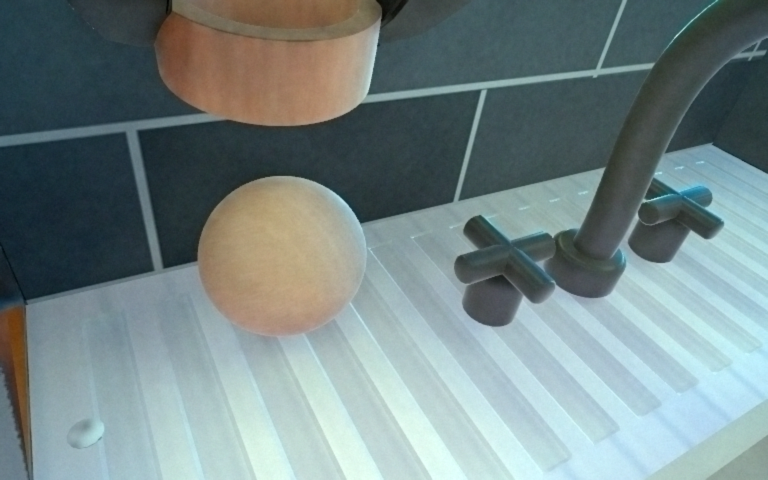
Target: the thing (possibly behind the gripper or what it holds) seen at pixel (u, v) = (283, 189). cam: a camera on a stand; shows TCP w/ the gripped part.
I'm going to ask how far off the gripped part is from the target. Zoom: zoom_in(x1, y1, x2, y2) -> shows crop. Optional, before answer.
zoom_in(130, 0, 430, 300)
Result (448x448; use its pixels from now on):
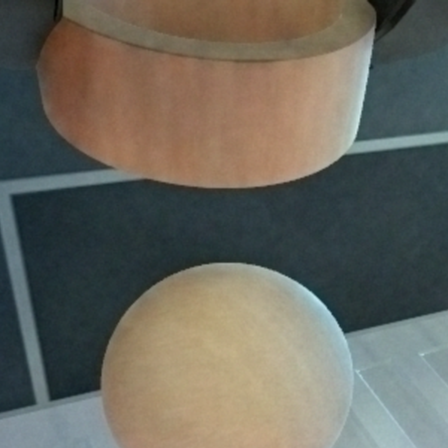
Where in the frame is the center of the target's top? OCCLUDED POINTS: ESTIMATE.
(228, 282)
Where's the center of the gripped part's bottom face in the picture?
(207, 101)
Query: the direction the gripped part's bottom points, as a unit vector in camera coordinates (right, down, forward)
[-0.17, 0.70, 0.70]
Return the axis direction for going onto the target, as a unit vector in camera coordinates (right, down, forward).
[-0.12, 0.78, 0.62]
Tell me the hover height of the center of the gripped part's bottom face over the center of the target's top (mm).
28
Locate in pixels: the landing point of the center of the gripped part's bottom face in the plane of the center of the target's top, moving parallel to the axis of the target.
(210, 278)
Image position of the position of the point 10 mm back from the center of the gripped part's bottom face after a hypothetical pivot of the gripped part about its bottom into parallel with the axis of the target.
(206, 23)
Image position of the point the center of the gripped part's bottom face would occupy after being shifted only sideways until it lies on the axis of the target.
(229, 106)
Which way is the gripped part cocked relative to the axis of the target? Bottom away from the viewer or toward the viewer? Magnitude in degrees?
7° away
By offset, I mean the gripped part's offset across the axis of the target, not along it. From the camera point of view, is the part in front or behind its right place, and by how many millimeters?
Behind, 1 mm
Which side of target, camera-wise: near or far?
Far.
